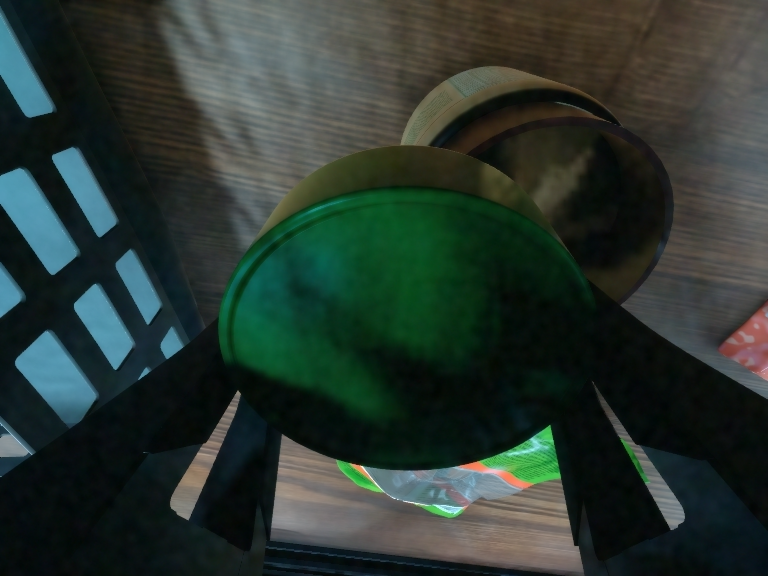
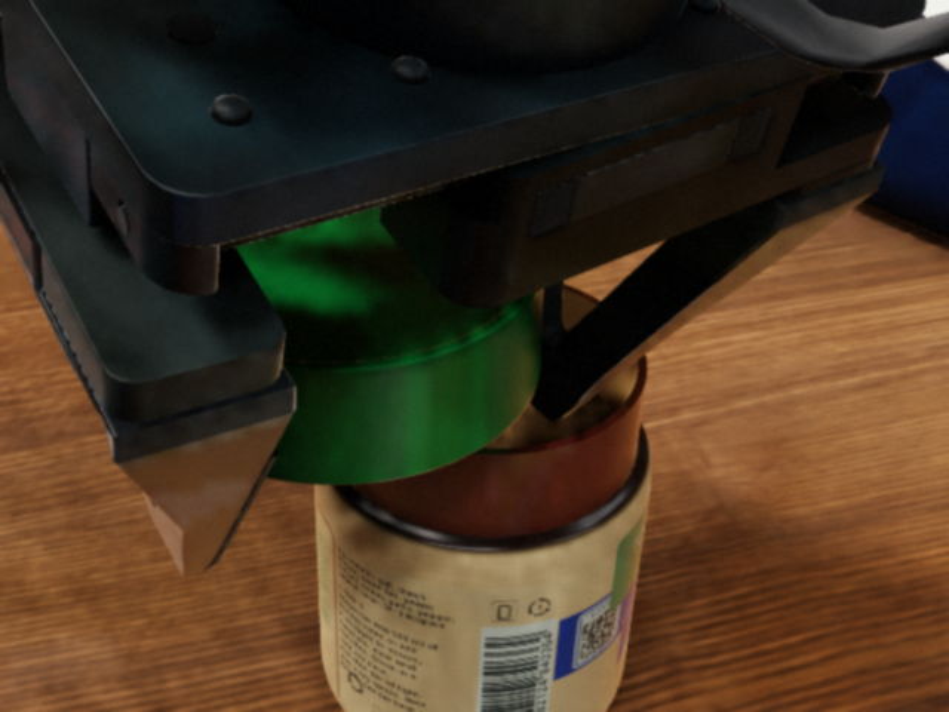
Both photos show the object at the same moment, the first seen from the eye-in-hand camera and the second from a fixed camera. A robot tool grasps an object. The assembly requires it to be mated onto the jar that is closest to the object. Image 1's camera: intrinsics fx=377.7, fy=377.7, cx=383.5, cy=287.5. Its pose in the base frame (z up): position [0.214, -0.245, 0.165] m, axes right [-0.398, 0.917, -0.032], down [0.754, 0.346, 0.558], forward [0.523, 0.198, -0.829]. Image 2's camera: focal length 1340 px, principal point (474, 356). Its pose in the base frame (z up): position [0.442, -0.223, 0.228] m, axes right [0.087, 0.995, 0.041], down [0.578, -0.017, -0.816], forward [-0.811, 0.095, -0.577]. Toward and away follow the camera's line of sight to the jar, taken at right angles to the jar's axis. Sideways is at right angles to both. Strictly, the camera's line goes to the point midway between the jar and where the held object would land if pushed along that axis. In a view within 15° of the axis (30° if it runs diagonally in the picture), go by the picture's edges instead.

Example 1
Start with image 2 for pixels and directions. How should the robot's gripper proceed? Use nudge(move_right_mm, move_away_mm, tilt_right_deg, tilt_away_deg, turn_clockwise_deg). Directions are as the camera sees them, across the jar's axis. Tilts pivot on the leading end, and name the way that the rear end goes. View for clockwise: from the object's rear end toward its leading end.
nudge(25.4, 19.8, 1, 0, 0)
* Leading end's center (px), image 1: (403, 299)
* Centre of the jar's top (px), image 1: (536, 250)
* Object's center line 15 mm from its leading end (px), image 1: (403, 345)
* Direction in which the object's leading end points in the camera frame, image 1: [0.05, -0.56, 0.83]
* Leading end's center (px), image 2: (344, 356)
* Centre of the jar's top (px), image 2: (488, 353)
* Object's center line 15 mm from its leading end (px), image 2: (341, 281)
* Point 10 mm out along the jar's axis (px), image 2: (490, 308)
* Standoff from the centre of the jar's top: 13 mm
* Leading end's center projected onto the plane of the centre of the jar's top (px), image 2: (345, 415)
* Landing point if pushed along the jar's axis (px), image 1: (403, 269)

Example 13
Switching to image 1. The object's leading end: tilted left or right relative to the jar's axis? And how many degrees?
1 degree right
